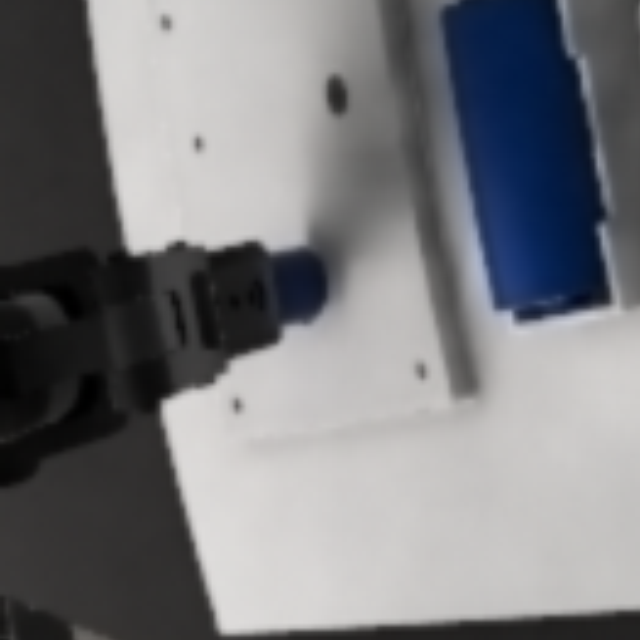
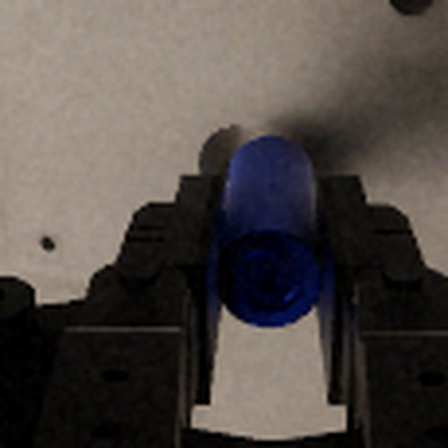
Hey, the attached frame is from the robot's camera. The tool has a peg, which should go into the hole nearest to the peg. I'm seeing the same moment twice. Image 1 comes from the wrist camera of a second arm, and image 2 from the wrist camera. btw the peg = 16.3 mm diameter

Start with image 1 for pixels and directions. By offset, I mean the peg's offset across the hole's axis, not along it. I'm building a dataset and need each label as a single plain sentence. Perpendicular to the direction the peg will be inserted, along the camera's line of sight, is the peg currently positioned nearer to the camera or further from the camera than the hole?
It is positioned nearer to the camera.
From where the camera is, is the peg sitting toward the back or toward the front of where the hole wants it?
front
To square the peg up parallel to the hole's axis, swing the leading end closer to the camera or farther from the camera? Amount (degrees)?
Closer, 15°
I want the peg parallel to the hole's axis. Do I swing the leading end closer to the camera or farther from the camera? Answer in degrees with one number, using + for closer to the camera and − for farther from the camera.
15
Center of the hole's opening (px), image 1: (299, 285)
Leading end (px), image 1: (305, 283)
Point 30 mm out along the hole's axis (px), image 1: (204, 315)
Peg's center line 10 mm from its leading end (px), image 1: (279, 289)
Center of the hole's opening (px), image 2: (239, 167)
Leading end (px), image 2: (270, 174)
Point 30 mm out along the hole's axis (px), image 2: (188, 226)
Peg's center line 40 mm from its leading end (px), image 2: (269, 257)
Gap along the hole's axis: 2.9 mm
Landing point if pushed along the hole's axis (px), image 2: (274, 169)
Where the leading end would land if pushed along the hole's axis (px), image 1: (314, 280)
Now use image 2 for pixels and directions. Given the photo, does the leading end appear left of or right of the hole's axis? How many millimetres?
Right, 7.2 mm
